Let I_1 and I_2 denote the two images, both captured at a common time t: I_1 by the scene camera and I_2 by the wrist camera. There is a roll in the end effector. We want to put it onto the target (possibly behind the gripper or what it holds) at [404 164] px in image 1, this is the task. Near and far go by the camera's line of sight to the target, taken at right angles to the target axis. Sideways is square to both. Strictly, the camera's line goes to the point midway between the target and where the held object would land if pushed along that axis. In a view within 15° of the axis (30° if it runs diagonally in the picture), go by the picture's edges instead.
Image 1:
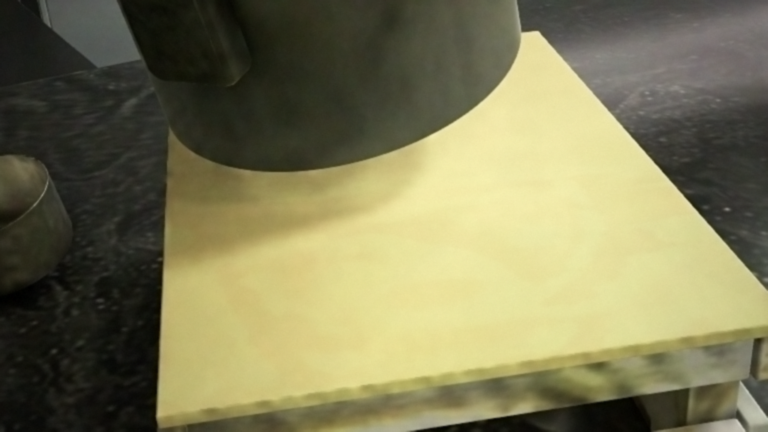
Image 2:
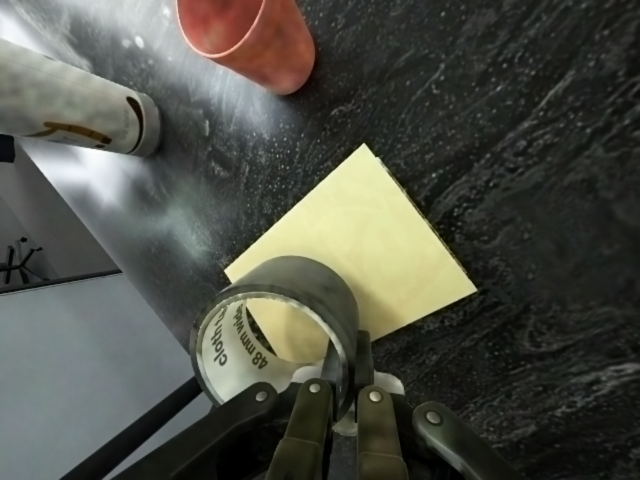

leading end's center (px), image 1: (340, 60)
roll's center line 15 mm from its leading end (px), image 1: (325, 6)
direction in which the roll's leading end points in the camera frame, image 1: [0.22, 0.76, 0.62]
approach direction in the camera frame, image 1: [0.07, 0.87, 0.49]
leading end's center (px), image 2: (295, 316)
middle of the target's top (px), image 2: (323, 278)
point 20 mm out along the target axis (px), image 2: (311, 287)
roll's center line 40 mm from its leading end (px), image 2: (274, 355)
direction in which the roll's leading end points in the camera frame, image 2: [0.18, -0.20, 0.96]
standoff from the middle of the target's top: 17 mm
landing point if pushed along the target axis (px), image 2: (306, 306)
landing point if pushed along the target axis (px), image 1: (346, 126)
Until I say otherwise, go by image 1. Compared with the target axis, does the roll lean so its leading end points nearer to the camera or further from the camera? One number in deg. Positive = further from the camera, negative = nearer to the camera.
9
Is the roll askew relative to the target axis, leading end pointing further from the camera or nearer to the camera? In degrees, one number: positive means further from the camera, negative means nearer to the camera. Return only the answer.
9
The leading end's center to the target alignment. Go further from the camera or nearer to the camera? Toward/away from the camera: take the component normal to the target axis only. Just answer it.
nearer
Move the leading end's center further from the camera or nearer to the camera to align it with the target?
nearer
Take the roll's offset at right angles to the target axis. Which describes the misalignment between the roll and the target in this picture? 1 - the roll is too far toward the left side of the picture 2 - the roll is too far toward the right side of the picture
1
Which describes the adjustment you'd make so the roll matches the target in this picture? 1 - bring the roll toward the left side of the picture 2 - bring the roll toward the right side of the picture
2
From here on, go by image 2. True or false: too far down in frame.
True
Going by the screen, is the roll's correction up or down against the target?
The correction is up on the screen.
